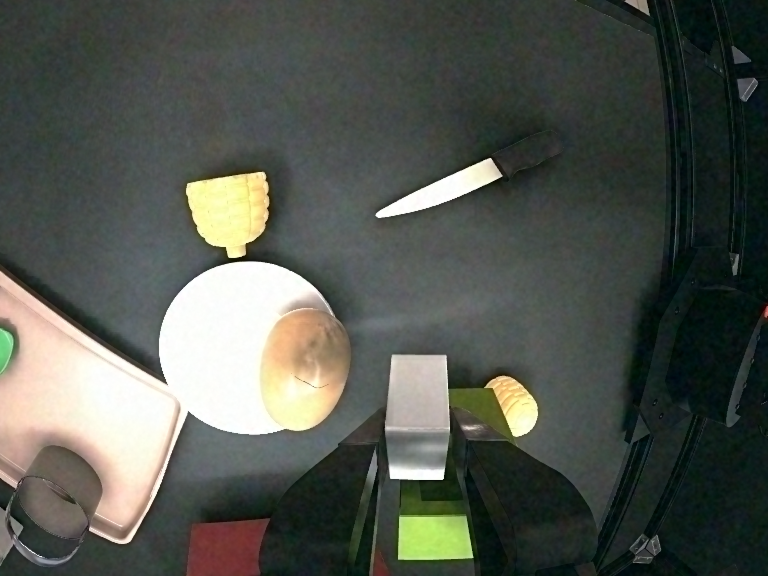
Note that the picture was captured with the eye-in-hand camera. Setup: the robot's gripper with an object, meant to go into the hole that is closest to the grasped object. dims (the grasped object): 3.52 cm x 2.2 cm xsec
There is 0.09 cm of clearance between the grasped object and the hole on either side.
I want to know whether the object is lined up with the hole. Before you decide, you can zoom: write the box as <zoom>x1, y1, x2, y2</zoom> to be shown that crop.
<zoom>320, 310, 530, 520</zoom>
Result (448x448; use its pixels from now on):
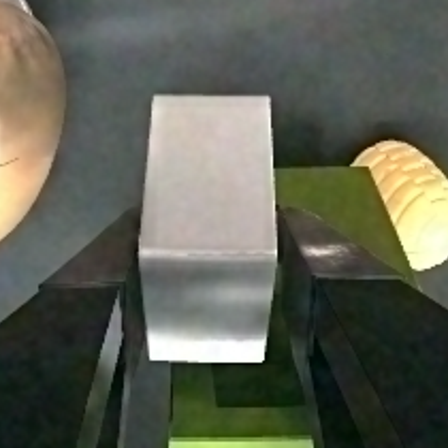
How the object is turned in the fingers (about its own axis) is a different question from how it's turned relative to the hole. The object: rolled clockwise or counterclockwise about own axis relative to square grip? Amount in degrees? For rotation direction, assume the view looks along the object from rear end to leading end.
clockwise, 2 deg
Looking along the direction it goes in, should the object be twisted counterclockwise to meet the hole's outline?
Yes.
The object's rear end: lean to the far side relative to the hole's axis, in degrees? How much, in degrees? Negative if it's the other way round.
-22
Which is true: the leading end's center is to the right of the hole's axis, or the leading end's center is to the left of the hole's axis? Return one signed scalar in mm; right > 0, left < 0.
-12.9
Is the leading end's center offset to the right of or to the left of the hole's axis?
left
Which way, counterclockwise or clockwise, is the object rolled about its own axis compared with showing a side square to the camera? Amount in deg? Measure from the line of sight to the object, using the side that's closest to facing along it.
clockwise, 1 deg
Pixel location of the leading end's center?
(208, 285)
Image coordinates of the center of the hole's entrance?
(269, 346)
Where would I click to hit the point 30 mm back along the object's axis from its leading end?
(210, 192)
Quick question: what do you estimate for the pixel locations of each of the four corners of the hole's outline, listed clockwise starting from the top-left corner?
(209, 294), (314, 292), (339, 404), (212, 407)
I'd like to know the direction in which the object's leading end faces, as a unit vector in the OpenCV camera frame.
[0.06, 0.82, 0.57]
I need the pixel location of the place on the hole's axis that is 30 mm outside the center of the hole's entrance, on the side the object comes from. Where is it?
(280, 225)
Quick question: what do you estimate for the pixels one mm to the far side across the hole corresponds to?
3.0
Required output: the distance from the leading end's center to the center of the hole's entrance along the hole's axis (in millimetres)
16.4 mm
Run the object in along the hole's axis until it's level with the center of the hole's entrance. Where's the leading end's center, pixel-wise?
(205, 347)
